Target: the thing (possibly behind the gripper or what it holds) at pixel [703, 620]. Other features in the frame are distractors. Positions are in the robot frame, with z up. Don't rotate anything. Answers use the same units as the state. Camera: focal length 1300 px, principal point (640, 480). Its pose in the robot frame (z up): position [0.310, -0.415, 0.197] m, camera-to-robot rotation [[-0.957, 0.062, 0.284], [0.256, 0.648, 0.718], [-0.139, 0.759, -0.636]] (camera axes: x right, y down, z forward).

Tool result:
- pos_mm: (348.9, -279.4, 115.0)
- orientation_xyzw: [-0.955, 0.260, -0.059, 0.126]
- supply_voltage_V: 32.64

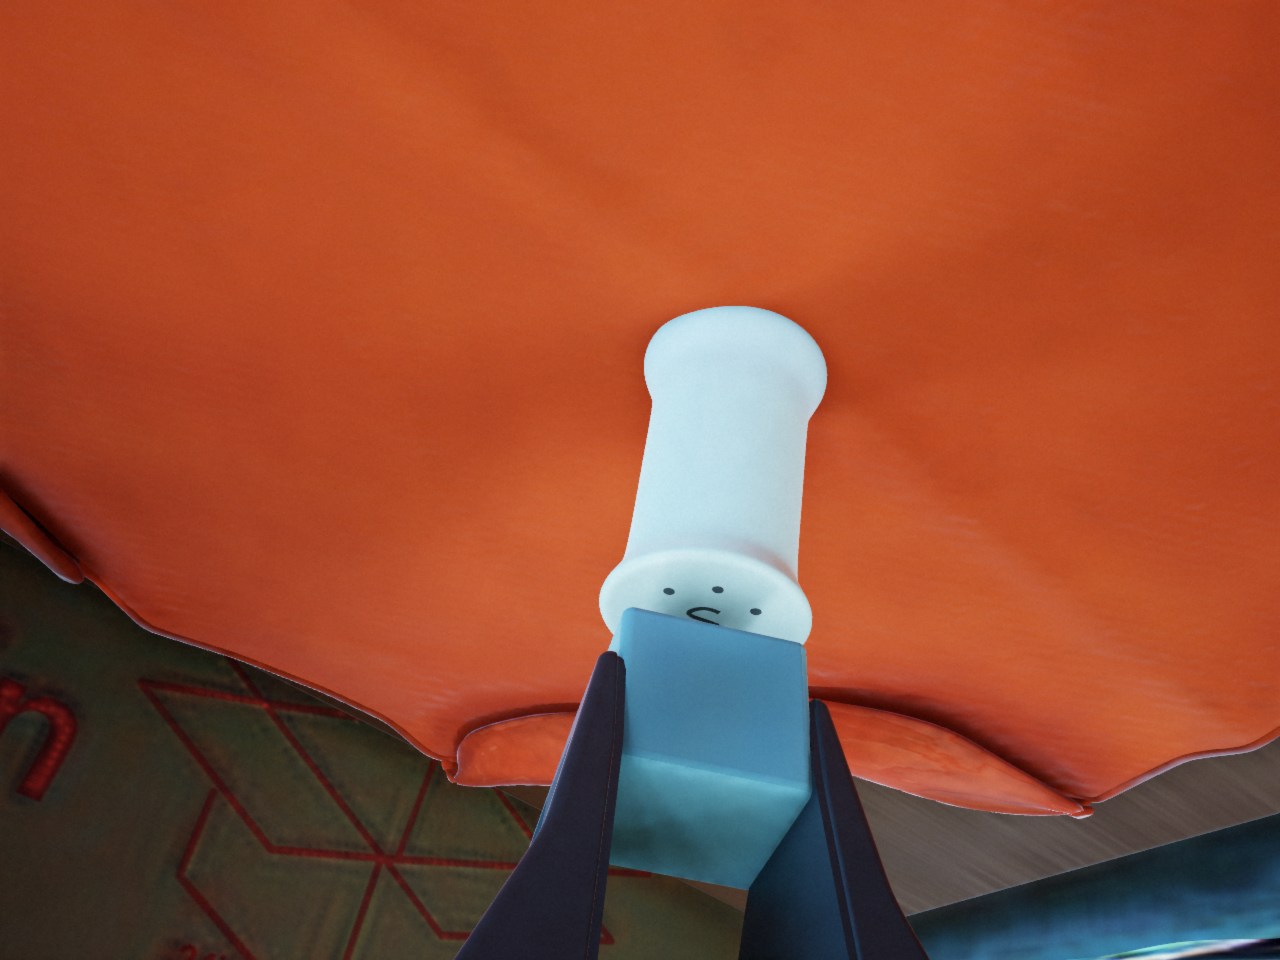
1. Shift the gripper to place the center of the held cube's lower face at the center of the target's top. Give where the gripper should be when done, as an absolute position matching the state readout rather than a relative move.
(348.9, -277.3, 104.8)
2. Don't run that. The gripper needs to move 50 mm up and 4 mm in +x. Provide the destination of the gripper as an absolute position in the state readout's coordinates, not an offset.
(352.9, -279.4, 165.0)
